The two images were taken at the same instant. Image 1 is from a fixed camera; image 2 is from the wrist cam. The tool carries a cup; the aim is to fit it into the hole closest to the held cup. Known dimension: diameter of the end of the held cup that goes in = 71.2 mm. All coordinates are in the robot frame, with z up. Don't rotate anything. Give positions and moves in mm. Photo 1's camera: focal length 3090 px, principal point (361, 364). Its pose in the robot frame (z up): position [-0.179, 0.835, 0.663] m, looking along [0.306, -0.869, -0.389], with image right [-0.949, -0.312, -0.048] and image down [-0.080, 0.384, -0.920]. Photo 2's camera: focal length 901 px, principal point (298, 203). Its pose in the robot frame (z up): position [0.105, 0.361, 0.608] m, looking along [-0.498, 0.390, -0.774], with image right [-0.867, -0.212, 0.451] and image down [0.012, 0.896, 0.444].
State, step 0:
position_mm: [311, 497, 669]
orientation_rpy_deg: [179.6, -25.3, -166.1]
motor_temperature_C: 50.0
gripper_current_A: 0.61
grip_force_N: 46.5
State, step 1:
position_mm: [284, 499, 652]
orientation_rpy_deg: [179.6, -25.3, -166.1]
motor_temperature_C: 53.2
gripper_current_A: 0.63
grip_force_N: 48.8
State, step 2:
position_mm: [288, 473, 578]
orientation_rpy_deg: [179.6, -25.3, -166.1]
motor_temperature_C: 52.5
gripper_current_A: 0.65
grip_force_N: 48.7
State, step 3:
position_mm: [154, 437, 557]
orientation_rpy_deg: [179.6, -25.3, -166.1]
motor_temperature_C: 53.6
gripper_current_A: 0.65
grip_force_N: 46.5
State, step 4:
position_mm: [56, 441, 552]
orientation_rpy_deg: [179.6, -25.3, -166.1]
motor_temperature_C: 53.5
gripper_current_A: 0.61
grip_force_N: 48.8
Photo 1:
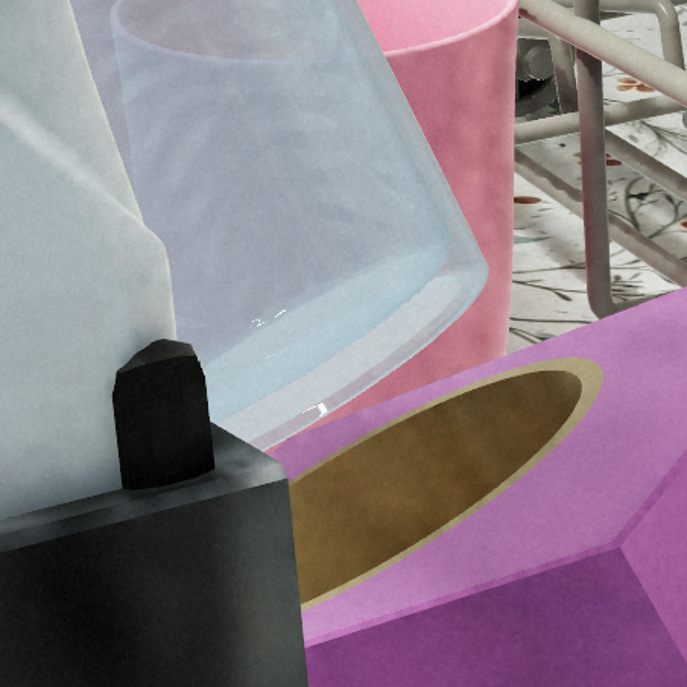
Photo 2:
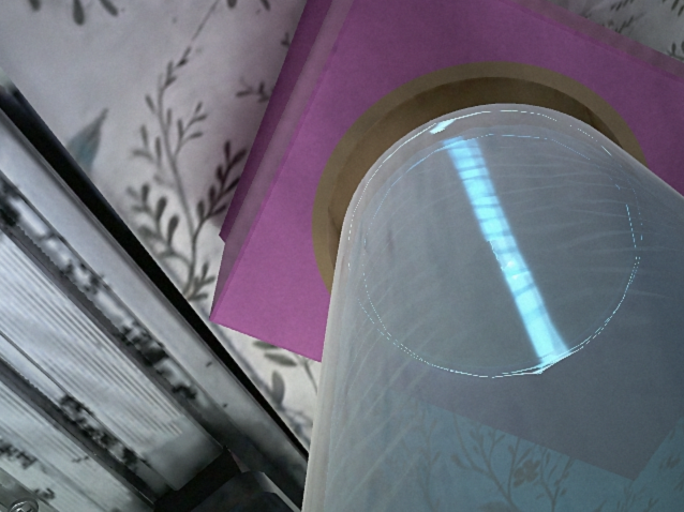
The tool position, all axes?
[56, 441, 552]
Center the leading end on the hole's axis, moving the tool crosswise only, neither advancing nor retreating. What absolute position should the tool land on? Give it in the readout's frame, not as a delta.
[55, 444, 553]
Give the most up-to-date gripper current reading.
0.61 A
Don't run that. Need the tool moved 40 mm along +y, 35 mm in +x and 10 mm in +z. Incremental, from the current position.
[35, 40, 10]
